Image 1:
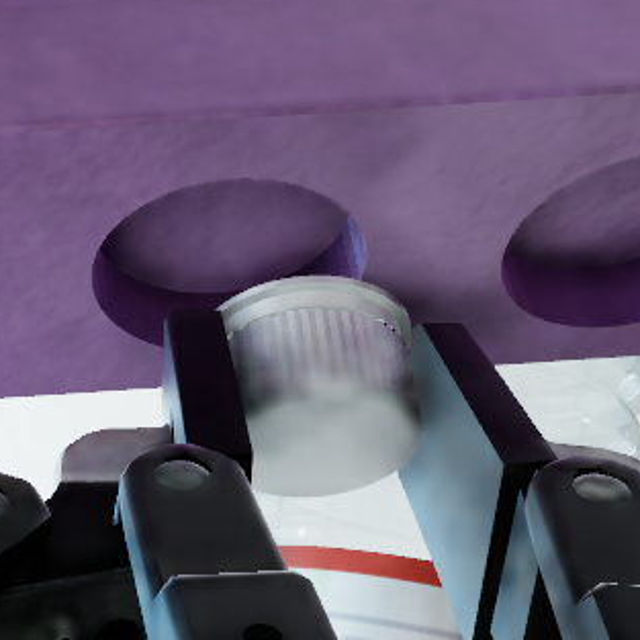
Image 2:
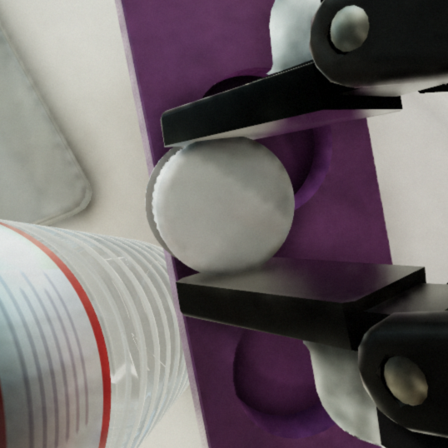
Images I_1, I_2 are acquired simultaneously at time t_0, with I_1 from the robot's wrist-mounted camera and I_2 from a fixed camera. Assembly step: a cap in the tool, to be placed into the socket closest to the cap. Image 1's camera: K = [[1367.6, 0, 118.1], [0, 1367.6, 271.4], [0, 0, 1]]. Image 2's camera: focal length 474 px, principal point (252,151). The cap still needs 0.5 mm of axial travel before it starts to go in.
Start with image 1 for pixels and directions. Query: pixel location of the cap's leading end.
(302,338)

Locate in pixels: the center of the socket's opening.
(228,272)

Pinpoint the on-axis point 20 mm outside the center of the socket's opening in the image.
(248,413)

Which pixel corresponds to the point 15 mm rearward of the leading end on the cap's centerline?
(316,439)

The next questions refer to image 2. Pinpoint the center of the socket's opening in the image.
(263,142)

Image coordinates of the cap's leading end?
(211,200)

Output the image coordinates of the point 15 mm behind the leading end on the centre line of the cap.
(227,204)

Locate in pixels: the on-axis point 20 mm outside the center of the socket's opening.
(298,138)

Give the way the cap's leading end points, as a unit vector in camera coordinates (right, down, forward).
[-0.27, 0.04, 0.96]

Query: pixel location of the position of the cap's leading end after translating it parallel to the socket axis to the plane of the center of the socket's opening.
(211,200)

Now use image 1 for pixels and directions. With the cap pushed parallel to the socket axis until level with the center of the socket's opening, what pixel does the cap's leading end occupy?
(301,335)

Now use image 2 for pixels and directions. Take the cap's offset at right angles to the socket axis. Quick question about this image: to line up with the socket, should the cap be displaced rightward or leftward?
It should be displaced rightward.

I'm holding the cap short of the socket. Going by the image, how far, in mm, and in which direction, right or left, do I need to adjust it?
11.6 mm, right

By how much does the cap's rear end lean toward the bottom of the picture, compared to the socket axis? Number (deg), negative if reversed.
-1

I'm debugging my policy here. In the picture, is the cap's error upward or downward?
Downward

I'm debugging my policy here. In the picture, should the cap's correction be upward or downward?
Upward

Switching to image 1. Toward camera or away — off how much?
15.0 mm away from the camera.

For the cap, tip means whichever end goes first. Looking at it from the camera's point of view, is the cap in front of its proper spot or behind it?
behind
